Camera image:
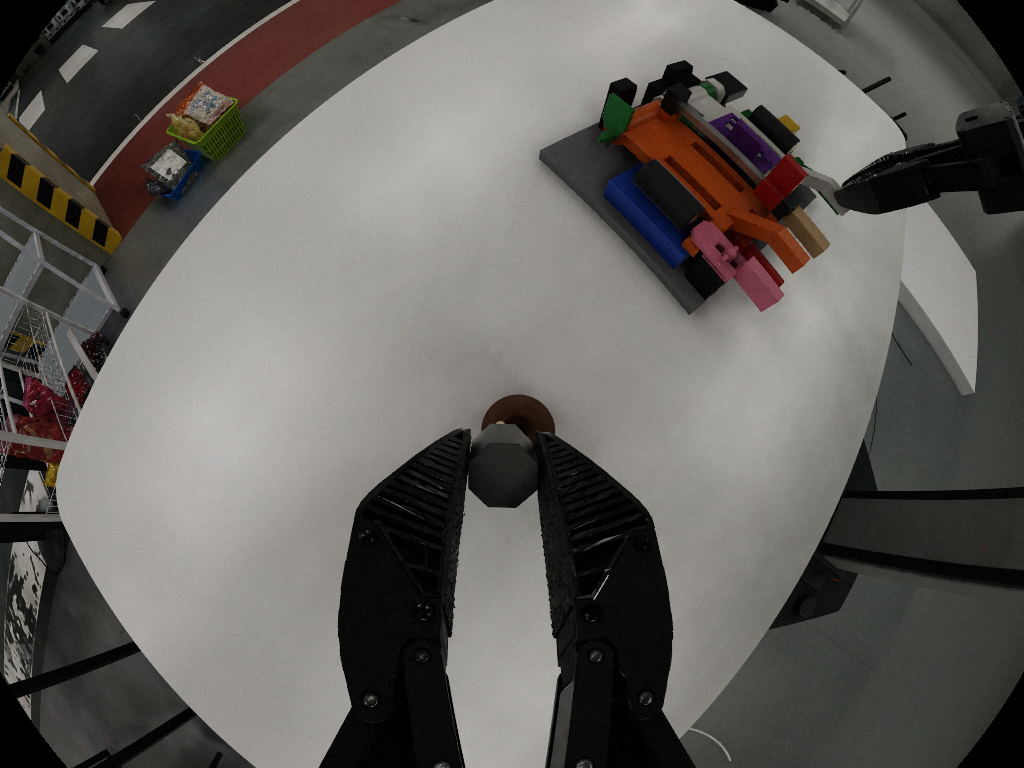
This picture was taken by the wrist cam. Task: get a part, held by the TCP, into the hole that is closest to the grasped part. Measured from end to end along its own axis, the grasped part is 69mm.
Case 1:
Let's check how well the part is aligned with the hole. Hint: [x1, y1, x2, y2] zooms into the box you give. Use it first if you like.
[420, 350, 540, 470]
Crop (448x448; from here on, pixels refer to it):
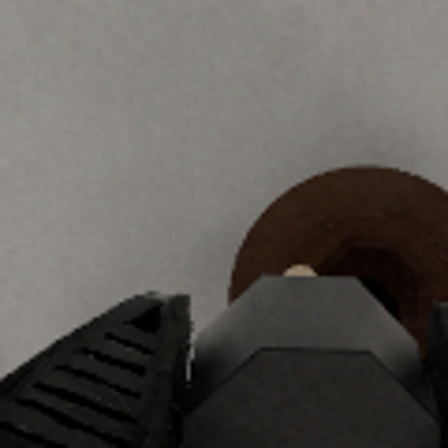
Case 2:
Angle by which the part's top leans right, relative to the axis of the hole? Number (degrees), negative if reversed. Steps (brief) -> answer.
Leading end at [299, 279]
50 mm back along its center line: [306, 401]
If it were straight, that would be at [301, 231]
The difference has a component of 5.7 px right
At about 10.4 px/mm, that's 5.7 / 10.4 = 0.5 mm
Its top leans asin(0.5 / 50) = 1° that way, so its leading end points left
=> +1
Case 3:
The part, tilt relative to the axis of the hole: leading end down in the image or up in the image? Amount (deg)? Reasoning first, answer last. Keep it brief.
Leading end at [299, 279]
50 mm back along its center line: [306, 401]
If it were straight, that would be at [301, 231]
The difference has a component of 168.3 px down in the image
At about 10.35 px/mm, that's 168.3 / 10.35 = 16.3 mm
Its top leans asin(16.3 / 50) = 19° that way, so its leading end points up in the image
=> up, 19°
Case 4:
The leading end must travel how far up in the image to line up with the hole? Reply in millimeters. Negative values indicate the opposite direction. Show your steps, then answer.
Leading end at [299, 279], hole at [372, 294]
Gap along the axis ≈ 9.3 mm
Pushed straight in, it lands at [299, 286]
Its miss has a component of 7.9 px up in the image
Scale that way ≈ 7.38 px/mm
Offset = 7.9 / 7.38 = 1.1 mm
=> -1.1
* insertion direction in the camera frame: [-0.03, 0.19, 0.98]
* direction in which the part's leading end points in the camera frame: [-0.04, -0.14, 0.99]
